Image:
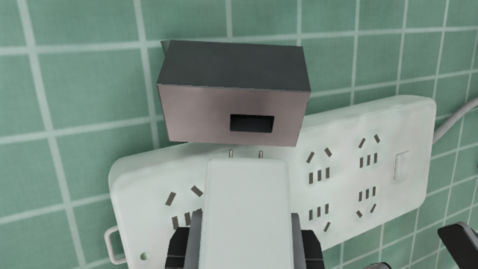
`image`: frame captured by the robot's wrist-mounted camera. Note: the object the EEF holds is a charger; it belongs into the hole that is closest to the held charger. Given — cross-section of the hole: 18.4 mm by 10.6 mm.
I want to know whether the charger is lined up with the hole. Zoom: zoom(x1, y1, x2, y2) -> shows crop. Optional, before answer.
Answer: zoom(130, 69, 330, 269)
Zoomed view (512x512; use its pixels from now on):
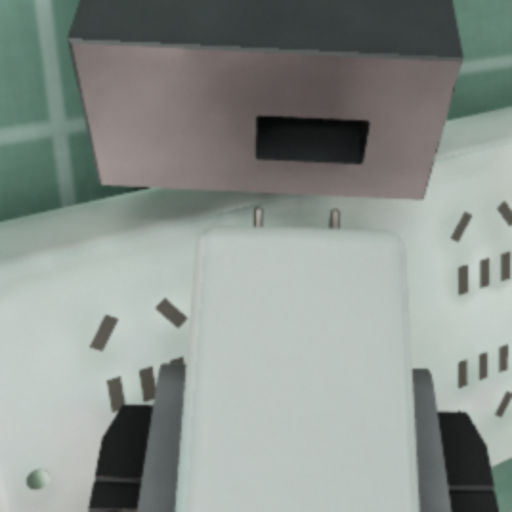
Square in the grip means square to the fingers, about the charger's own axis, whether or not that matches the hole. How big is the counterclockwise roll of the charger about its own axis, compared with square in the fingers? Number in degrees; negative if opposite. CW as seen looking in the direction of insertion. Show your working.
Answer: Across its leading end, its midline runs from x=254, y=213 to x=338, y=215
Square in the fingers, that would run from x=254, y=213 to x=338, y=215
So it's rolled about 0°
So: 0
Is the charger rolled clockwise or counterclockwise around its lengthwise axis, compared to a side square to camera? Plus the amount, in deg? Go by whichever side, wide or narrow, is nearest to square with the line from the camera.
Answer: 1° clockwise
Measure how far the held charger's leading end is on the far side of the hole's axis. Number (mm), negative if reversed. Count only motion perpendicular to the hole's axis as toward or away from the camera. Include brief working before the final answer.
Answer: Leading end at x=296, y=214, hole at x=311, y=140
Gap along the axis ≈ 7.5 mm
Pushed straight in, it lands at x=297, y=180
Its miss has a component of 40.2 px away from the camera
Scale that way ≈ 3.9 px/mm
Offset = 40.2 / 3.9 = 10.3 mm
So: +10.3
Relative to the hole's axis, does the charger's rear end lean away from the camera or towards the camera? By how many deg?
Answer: 15° away
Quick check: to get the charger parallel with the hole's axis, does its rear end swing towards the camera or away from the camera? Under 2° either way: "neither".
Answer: Towards
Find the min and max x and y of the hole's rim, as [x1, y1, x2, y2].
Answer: [255, 115, 370, 164]
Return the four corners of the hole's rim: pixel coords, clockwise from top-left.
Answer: x=256, y=115, x=370, y=120, x=362, y=164, x=255, y=159
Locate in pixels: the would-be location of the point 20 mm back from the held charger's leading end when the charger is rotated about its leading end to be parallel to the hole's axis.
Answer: x=294, y=318
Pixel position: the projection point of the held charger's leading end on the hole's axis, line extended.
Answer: x=310, y=175
